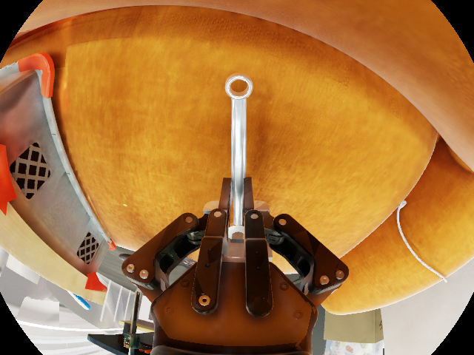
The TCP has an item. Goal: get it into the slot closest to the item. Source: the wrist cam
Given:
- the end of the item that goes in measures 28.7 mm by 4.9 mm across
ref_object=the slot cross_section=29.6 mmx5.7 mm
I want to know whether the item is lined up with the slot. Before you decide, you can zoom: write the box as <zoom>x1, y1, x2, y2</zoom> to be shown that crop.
<zoom>170, 140, 290, 260</zoom>
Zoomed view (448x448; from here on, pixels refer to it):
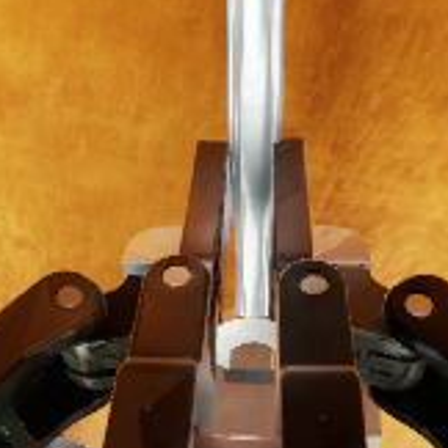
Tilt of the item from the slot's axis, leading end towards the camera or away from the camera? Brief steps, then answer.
If it were straight, the item would be seen about 26° from end-on
It's seen about 34° from end-on
Its tail end leans 34 - 26 = 8° away from the camera, so its leading end points towards the camera
Answer: towards
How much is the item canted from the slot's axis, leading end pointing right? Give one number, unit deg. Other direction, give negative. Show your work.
Leading end at (253, 365)
50 mm back along its center line: (254, 255)
If it were straight, that would be at (249, 279)
The difference has a component of 5.7 px right
At about 3.98 px/mm, that's 5.7 / 3.98 = 1.4 mm
Its tail end leans asin(1.4 / 50) = 2° that way, so its leading end points left
Answer: -2
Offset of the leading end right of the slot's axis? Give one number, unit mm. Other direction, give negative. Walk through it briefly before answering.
Leading end at (253, 365), slot at (265, 376)
Gap along the axis ≈ 29.2 mm
Pushed straight in, it lands at (254, 400)
Its miss has a component of 10.9 px left
Scale that way ≈ 2.88 px/mm
Offset = 10.9 / 2.88 = 3.8 mm
Answer: -3.8
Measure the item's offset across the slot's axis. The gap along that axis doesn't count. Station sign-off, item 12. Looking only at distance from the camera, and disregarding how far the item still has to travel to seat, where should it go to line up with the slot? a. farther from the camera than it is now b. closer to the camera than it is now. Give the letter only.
a
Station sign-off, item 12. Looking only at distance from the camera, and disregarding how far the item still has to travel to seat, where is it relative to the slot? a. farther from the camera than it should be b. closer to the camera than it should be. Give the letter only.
b
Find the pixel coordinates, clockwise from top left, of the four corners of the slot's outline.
(223, 368), (307, 369), (307, 384), (222, 383)
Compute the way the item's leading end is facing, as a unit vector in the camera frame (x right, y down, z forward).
[0.00, 0.81, 0.59]
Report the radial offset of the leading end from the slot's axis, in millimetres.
10.0
